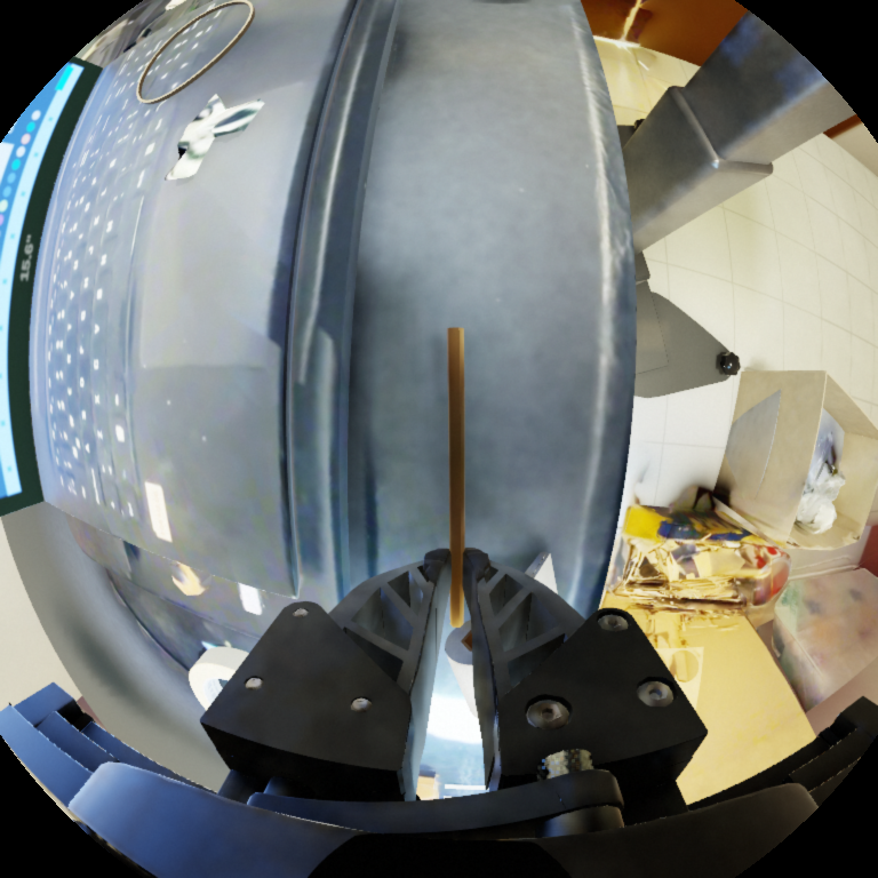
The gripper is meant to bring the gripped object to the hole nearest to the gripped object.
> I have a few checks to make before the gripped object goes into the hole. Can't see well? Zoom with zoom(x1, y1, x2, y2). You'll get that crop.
zoom(370, 530, 520, 680)
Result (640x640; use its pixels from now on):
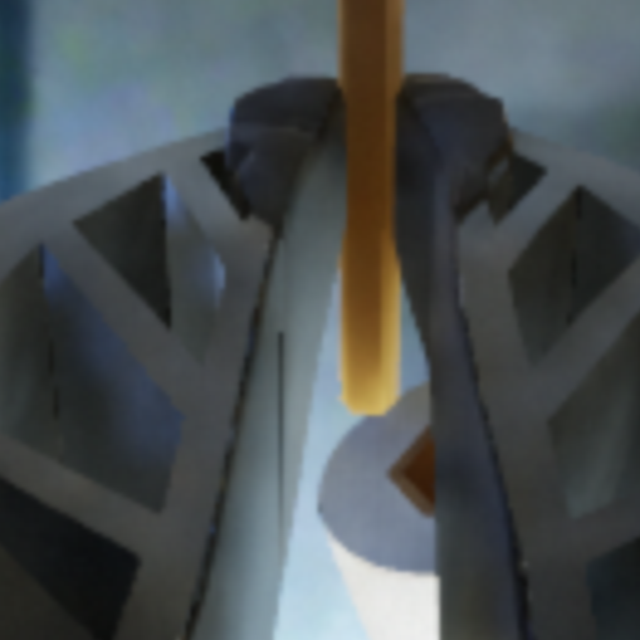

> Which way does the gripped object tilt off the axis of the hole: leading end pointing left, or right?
left

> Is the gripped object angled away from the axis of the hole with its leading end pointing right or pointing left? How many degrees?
15° left

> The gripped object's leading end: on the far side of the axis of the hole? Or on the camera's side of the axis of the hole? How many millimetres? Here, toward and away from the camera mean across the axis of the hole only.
8.9 mm to the far side

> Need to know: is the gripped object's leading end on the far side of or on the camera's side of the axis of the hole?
far side

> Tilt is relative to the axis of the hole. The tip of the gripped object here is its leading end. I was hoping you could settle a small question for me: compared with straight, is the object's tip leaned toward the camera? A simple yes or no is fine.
No

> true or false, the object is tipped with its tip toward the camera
false
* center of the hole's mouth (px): (468, 464)
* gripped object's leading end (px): (368, 399)
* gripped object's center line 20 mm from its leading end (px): (370, 204)
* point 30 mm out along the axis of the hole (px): (371, 165)
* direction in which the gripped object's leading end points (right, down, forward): [0.02, 0.98, 0.20]
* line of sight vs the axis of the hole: 48°
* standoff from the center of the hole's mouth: 2.8 mm
